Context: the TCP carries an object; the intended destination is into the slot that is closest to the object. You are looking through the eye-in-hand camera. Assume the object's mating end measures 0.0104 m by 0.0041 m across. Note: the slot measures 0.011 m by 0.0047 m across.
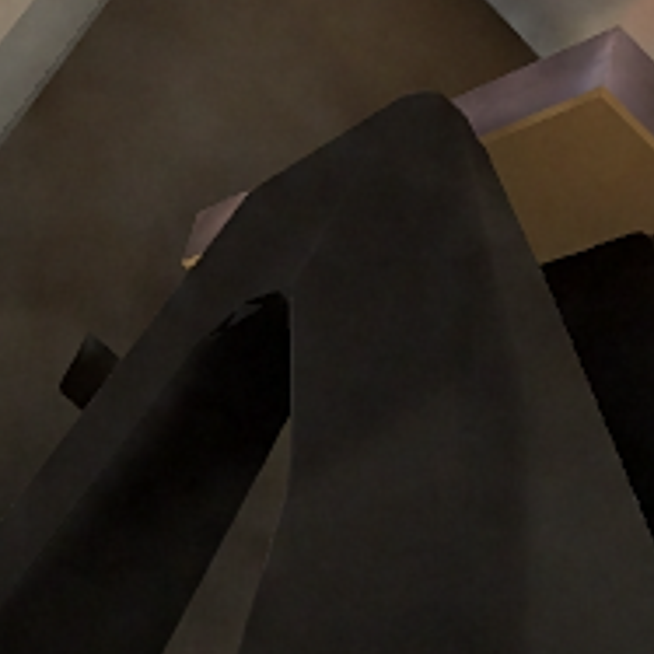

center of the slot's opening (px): (138, 416)
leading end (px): (234, 289)
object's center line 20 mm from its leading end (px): (469, 204)
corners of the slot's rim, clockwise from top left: (88, 330), (217, 444), (187, 502), (53, 386)
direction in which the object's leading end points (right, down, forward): [-0.70, 0.26, 0.66]
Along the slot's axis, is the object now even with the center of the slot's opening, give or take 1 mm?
no
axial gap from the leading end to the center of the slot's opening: 4 mm
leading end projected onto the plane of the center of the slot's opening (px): (197, 308)
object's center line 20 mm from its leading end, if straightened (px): (455, 174)
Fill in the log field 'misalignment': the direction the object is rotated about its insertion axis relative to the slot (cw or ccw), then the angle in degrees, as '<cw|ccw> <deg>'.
ccw 8
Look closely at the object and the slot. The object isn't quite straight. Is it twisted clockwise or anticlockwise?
anticlockwise
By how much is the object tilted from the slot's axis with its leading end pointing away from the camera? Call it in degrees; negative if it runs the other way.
0
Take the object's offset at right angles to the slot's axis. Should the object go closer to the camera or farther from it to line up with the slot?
Closer
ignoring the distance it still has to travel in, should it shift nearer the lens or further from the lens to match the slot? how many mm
nearer the lens, 8 mm
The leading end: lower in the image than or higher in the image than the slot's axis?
higher
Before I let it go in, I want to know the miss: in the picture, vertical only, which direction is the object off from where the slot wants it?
Up
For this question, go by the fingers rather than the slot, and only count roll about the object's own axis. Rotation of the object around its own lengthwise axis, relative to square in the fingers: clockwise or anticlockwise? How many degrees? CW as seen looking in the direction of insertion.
0°
